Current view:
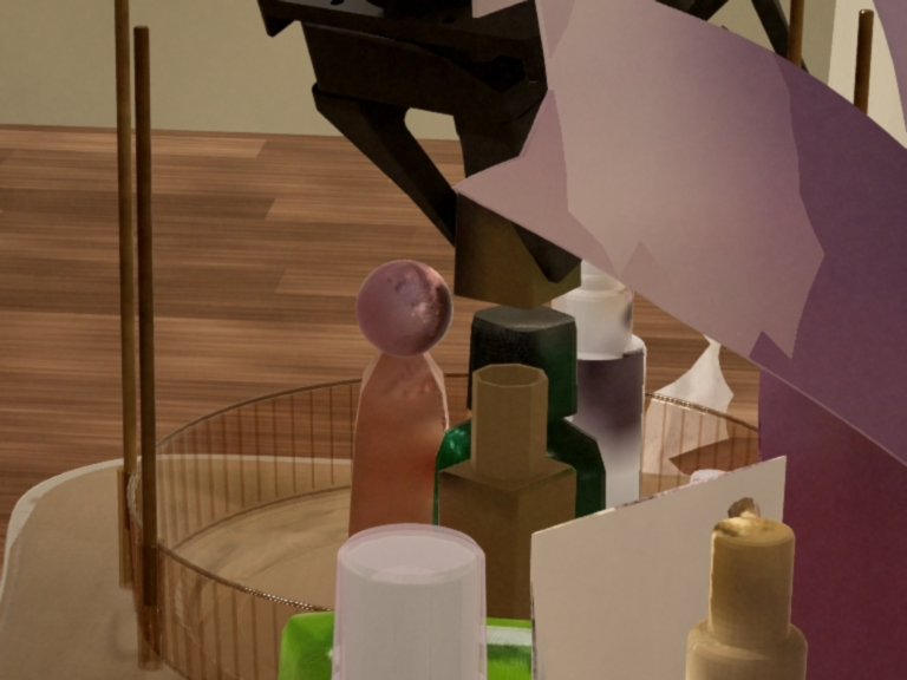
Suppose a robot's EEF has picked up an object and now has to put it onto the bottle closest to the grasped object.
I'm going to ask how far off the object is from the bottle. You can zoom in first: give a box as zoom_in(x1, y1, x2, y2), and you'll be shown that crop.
zoom_in(370, 170, 650, 450)
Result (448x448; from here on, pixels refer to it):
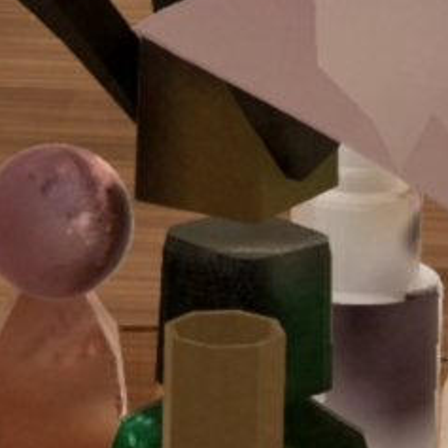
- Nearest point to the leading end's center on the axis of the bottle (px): [229, 181]
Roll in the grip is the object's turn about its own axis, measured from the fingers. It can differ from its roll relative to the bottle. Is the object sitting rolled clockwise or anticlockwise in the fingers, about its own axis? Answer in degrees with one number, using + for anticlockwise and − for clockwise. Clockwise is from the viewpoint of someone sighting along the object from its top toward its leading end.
6
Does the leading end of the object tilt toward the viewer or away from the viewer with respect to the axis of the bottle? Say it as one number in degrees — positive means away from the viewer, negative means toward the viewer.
1
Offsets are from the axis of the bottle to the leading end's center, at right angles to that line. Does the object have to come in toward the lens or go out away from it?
out
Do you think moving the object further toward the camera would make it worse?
Yes
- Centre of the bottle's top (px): [225, 329]
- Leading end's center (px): [237, 191]
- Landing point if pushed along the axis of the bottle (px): [233, 340]
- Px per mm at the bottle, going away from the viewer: 1.7
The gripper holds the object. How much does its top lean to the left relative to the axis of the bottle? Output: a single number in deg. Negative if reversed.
1
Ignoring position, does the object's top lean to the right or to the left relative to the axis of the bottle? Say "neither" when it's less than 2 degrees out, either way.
neither
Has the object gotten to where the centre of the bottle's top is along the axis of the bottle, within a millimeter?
No
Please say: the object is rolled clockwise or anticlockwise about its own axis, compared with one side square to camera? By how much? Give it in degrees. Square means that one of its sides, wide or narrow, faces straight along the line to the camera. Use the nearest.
32 degrees clockwise
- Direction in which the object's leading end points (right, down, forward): [-0.01, 0.95, 0.32]
